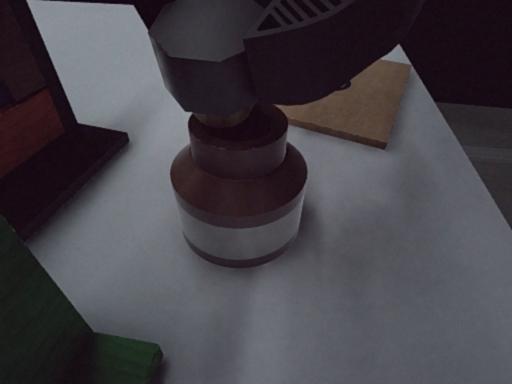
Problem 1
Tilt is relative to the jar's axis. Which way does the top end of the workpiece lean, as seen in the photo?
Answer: Left
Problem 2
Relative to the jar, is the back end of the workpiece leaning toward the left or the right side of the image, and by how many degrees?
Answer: Toward the left side, 3 degrees
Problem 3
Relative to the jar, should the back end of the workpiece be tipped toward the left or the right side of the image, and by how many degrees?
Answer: Toward the right side, 3 degrees
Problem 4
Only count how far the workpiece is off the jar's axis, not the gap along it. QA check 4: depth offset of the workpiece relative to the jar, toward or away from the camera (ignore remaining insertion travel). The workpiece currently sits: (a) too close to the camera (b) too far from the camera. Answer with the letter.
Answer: b
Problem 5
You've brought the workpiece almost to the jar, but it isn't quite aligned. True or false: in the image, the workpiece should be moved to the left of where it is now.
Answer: False
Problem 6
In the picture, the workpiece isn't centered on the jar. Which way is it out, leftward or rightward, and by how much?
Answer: Leftward, 5 mm
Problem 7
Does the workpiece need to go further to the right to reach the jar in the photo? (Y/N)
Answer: Y
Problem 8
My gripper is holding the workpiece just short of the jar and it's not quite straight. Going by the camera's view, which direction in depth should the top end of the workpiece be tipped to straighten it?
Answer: Away from the camera
